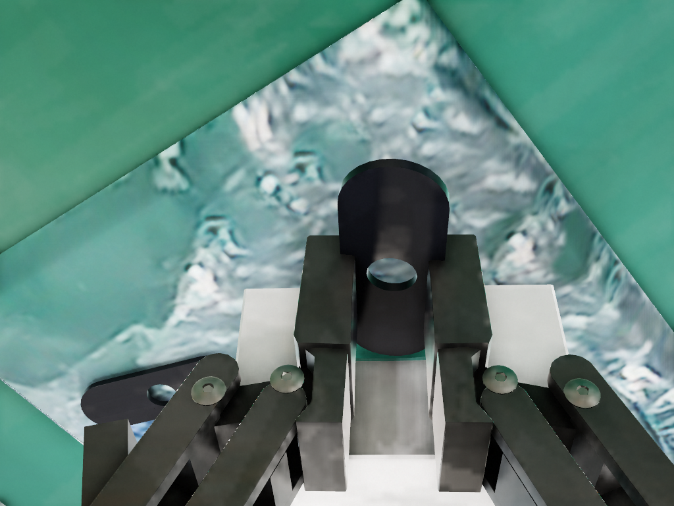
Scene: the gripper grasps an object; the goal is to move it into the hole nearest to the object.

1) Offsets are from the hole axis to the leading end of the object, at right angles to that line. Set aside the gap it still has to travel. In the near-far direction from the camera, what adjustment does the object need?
Move it farther from the camera.

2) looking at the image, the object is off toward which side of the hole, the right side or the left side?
the right side

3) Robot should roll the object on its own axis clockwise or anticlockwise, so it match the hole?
anticlockwise

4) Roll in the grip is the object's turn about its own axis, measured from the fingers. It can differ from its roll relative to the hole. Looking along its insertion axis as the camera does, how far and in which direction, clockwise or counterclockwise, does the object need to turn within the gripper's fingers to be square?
It needs to turn 5° counterclockwise in the fingers.

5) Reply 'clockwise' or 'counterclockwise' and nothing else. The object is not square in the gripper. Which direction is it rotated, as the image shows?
clockwise

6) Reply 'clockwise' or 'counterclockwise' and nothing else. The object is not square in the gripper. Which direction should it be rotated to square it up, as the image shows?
counterclockwise
